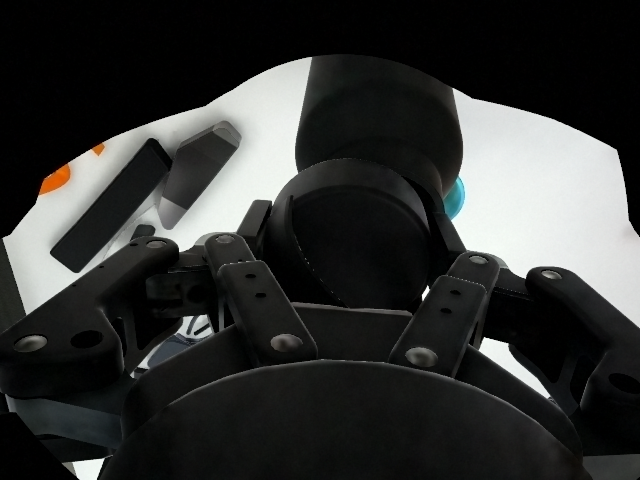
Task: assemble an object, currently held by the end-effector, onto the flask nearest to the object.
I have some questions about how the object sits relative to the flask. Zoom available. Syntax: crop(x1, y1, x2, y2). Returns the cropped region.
crop(160, 50, 540, 430)
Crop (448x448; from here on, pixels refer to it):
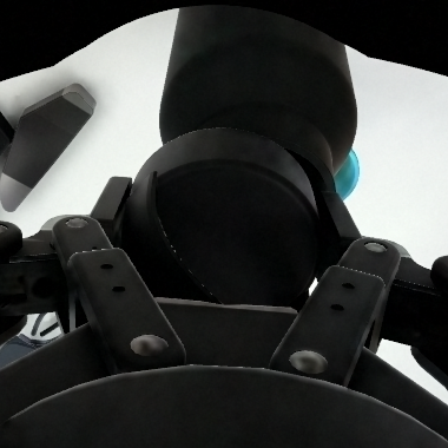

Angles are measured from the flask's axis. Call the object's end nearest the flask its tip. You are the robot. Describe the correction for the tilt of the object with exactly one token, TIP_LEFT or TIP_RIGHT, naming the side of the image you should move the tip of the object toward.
TIP_RIGHT

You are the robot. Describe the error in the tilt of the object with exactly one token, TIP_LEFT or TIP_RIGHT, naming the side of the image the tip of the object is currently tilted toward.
TIP_LEFT

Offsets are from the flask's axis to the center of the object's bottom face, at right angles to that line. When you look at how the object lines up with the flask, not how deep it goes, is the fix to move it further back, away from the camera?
Yes

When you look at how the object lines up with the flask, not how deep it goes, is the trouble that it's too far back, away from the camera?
No

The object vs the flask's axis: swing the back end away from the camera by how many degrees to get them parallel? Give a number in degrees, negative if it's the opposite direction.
13

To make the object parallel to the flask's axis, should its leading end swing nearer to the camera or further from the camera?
Nearer

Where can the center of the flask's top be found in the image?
(256, 199)

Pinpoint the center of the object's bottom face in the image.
(220, 213)

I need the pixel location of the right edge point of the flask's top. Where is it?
(336, 202)

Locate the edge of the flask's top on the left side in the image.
(177, 197)

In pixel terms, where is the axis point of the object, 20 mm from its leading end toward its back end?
(220, 248)

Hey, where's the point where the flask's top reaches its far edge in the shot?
(252, 252)

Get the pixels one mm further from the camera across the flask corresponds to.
2.2

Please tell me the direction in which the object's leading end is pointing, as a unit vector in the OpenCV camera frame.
[0.06, -0.53, 0.84]

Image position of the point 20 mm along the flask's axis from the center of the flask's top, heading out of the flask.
(255, 243)

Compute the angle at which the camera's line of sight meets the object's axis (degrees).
31 degrees

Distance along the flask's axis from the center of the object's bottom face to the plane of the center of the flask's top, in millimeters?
7.9 mm

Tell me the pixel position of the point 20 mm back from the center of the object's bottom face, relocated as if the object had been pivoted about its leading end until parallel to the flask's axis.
(217, 259)

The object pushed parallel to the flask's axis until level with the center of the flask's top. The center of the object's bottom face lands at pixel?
(221, 196)
